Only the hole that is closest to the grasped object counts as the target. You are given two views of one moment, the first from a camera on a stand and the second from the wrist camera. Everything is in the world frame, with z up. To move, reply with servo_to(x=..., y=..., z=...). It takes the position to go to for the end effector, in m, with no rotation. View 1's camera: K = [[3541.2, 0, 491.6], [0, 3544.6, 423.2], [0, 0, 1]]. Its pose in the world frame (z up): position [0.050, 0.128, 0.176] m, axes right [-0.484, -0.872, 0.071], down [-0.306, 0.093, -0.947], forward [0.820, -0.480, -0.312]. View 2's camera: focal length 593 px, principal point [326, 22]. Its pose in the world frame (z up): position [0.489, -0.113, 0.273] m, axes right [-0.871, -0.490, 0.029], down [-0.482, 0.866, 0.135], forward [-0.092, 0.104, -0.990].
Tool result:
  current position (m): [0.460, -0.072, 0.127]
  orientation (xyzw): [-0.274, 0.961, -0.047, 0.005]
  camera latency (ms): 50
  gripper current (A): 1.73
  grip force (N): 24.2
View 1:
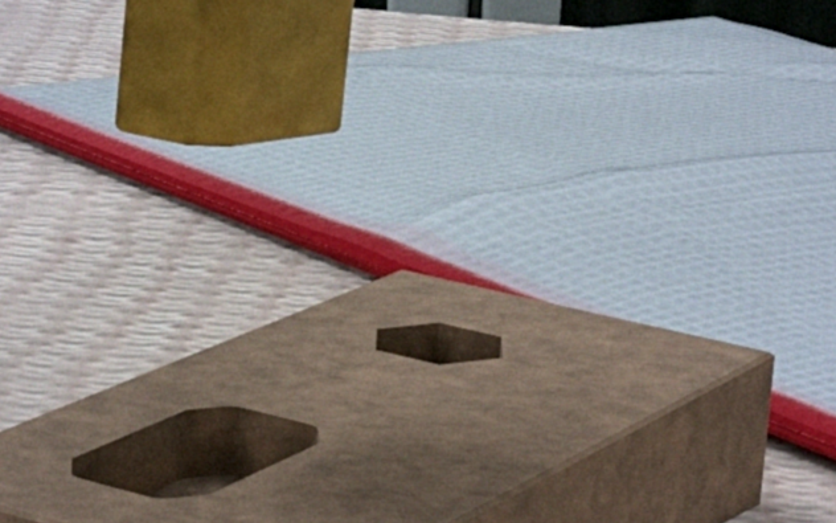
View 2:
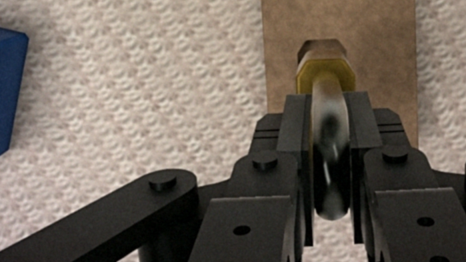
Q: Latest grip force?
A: 24.2 N

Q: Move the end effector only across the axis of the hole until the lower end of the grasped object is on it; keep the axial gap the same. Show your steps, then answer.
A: Now at [0.460, -0.072, 0.127]
Move by [-0.003, 0.004, 0.000]
x: 0.460 - 0.003 = 0.457
y: -0.072 + 0.004 = -0.068
z: 0.127 + 0.000 = 0.127
So: servo_to(x=0.457, y=-0.068, z=0.127)
